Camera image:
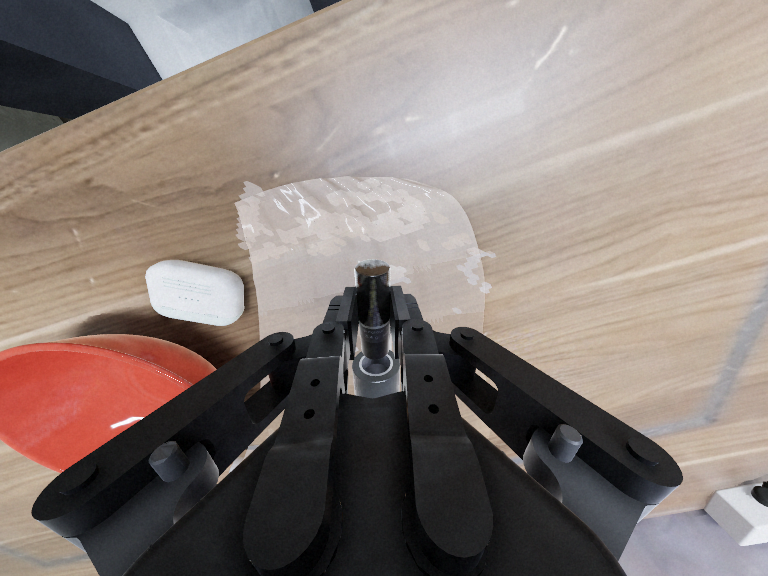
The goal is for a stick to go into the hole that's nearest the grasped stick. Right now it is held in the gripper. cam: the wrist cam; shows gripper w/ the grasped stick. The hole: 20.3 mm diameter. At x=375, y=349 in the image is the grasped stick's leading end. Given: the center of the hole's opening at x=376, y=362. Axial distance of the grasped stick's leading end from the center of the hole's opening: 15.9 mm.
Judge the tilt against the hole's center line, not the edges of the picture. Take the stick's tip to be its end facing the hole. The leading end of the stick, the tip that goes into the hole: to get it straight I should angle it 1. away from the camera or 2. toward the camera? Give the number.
2
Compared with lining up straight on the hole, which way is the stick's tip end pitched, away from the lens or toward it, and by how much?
Away from the lens, 9°
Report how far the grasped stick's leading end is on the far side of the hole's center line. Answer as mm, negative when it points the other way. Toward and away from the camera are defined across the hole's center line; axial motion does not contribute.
-4.3
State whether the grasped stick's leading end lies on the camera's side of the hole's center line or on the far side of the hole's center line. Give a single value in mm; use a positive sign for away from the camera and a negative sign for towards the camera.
-4.3
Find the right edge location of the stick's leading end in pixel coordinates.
x=389, y=348
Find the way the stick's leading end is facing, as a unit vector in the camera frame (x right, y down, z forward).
[0.00, 0.82, 0.57]
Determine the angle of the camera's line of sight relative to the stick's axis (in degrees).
41
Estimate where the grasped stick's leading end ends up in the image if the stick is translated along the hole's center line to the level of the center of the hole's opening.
x=376, y=367
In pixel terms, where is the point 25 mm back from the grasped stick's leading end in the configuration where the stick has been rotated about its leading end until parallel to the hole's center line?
x=374, y=317
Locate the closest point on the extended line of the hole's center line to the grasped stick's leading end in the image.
x=375, y=345
